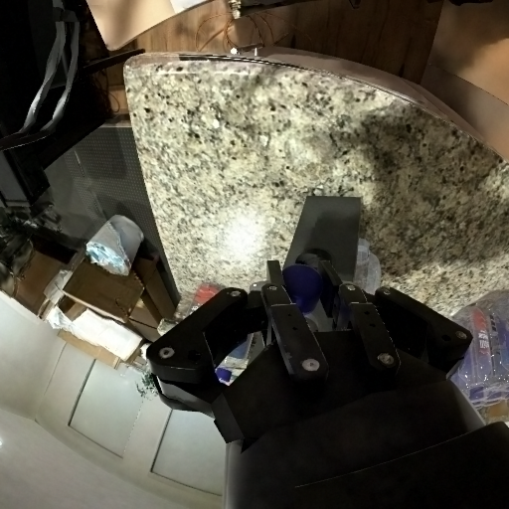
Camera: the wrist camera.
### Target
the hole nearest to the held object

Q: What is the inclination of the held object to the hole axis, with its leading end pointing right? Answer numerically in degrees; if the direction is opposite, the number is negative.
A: -18.3

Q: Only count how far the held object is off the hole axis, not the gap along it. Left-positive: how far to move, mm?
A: 6.5 mm

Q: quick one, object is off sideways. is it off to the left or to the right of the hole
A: to the right

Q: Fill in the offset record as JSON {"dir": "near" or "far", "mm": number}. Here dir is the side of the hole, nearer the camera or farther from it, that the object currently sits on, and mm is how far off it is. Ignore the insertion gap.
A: {"dir": "far", "mm": 6.8}

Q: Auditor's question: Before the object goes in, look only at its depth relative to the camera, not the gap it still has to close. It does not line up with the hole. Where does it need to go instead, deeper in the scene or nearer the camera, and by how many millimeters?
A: Nearer the camera, 6.8 mm
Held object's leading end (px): (296,298)
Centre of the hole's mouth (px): (295,328)
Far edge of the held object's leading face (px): (291,282)
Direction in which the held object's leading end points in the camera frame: [-0.04, 0.73, 0.68]
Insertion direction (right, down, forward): [0.27, 0.66, 0.70]
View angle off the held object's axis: 38.8 degrees
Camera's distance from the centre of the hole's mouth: 19.6 cm
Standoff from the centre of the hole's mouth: 31.1 mm
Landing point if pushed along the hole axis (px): (301,319)
